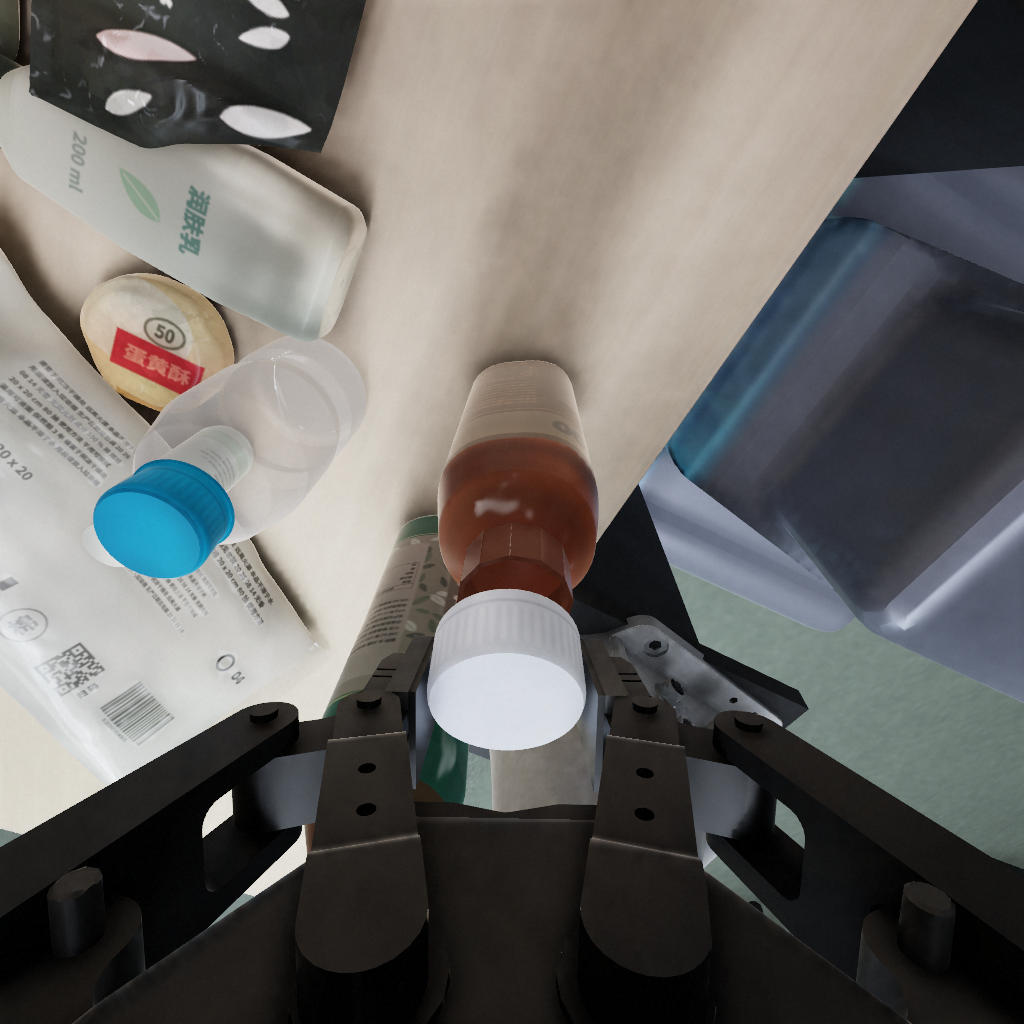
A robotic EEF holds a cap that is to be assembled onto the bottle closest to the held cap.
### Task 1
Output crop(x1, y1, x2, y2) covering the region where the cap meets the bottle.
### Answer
crop(430, 520, 660, 750)
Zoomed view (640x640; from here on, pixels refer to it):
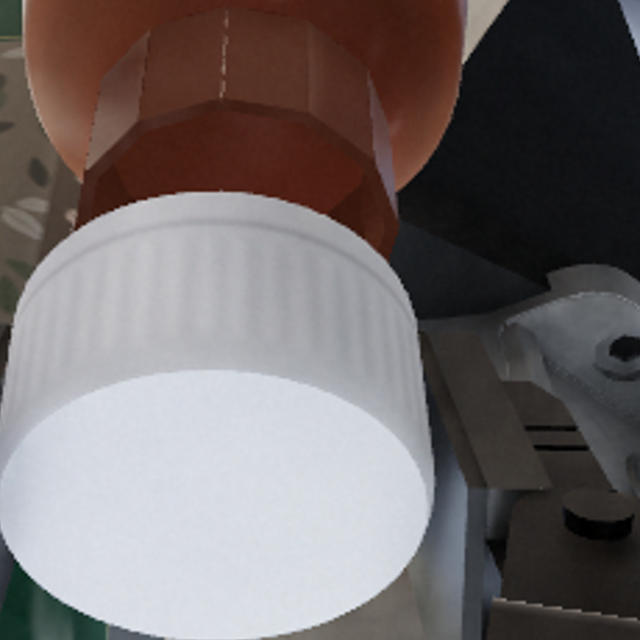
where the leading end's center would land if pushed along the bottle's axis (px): [219, 262]
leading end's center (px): [215, 332]

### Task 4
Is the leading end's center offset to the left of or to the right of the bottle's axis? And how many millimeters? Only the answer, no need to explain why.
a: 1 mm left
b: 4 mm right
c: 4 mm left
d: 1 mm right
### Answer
a

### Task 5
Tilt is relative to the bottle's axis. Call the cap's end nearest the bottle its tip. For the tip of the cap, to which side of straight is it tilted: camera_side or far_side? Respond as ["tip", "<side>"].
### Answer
["tip", "camera_side"]

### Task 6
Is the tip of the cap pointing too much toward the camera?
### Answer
Yes

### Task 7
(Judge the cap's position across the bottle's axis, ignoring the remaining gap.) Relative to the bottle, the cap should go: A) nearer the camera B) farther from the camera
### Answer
A

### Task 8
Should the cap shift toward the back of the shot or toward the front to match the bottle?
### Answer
Toward the front
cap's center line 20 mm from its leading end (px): [212, 508]
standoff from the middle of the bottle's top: 10 mm
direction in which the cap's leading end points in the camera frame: [0.01, -0.56, 0.83]
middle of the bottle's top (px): [234, 233]
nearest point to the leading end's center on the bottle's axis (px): [231, 302]
